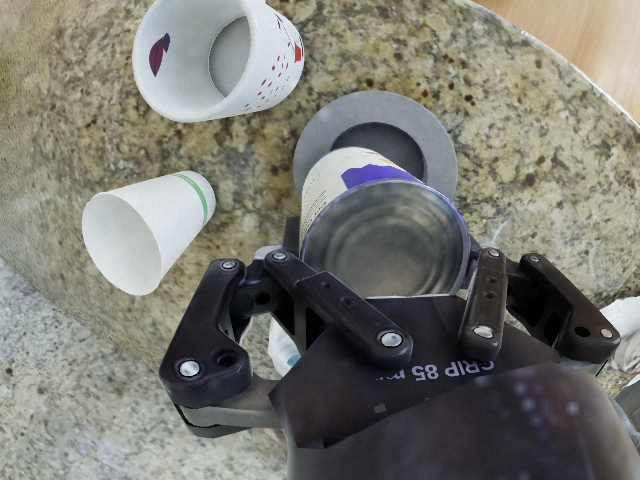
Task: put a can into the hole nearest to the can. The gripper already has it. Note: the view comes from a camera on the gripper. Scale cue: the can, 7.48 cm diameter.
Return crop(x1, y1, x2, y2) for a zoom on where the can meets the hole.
crop(170, 70, 450, 350)
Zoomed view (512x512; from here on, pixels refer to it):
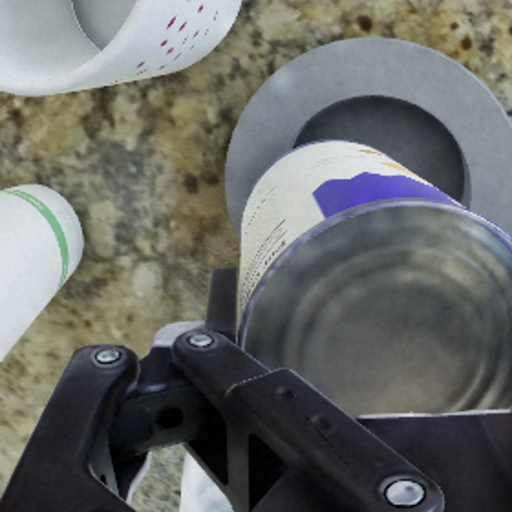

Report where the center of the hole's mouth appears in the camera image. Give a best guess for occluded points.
(374, 192)

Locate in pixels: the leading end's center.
(334, 232)

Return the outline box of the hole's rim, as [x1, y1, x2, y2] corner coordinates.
[278, 95, 471, 282]

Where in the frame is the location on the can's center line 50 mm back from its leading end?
(355, 273)

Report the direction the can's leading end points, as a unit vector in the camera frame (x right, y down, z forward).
[-0.04, -0.39, 0.92]

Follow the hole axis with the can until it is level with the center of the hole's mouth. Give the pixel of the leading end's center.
(336, 223)

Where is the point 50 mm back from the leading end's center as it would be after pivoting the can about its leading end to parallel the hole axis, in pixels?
(319, 280)

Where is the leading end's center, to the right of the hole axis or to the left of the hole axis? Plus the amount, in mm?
left, 12 mm

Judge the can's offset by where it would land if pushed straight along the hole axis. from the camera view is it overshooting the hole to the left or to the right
to the left

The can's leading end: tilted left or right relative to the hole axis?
left

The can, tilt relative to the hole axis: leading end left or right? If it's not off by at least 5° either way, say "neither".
left

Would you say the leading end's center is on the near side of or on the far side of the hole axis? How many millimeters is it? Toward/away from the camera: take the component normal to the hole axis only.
far side, 17 mm

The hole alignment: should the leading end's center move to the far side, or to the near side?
near side

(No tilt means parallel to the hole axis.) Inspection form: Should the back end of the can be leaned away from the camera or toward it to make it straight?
The back end should be leaned 5.4° away from the camera.

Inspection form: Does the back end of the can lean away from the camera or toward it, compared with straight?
The back end leans 5.4° toward the camera.

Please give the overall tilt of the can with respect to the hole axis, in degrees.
13.8°
